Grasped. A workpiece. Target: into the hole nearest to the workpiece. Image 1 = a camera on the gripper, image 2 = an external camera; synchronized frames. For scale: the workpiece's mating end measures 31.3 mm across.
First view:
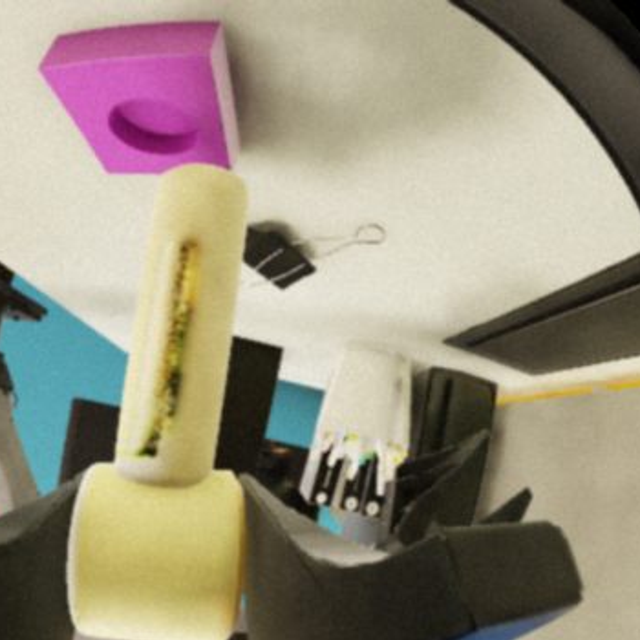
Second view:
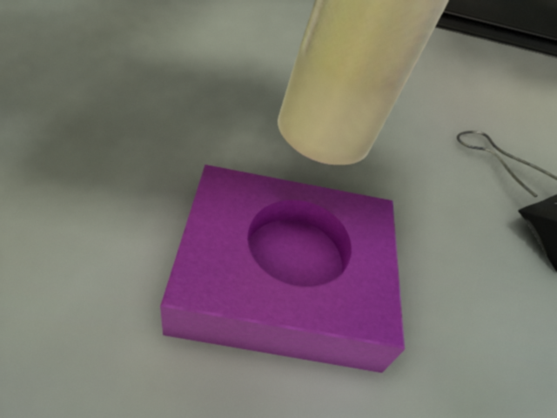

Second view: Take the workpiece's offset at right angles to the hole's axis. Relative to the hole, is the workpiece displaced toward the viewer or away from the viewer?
Away from the viewer
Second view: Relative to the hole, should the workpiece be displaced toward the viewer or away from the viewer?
Toward the viewer
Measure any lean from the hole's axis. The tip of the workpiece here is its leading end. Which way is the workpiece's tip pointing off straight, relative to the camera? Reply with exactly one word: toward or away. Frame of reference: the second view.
toward
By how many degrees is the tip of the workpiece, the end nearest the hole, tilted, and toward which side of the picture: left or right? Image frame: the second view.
4° to the left
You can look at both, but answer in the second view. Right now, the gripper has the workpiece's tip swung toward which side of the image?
Left
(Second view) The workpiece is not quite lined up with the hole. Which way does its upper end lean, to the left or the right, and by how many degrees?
To the right, 4°
